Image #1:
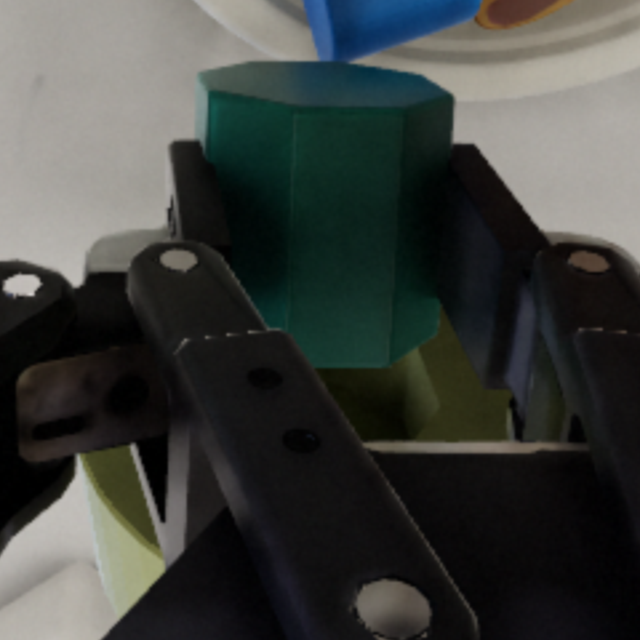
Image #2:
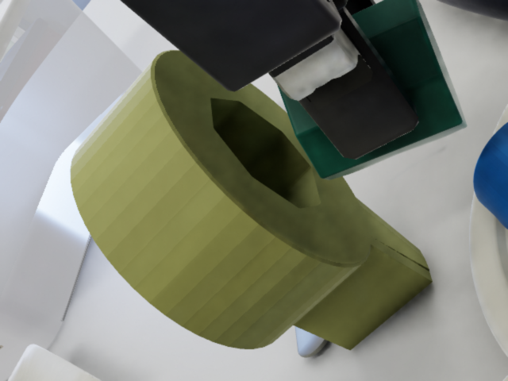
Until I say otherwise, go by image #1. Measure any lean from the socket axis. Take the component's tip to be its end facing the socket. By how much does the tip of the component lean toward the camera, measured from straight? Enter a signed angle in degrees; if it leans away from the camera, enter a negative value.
22°

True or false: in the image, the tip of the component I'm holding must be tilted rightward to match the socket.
True

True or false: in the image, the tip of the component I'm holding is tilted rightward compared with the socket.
False

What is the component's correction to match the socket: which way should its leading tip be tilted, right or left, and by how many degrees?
Right, 2 degrees
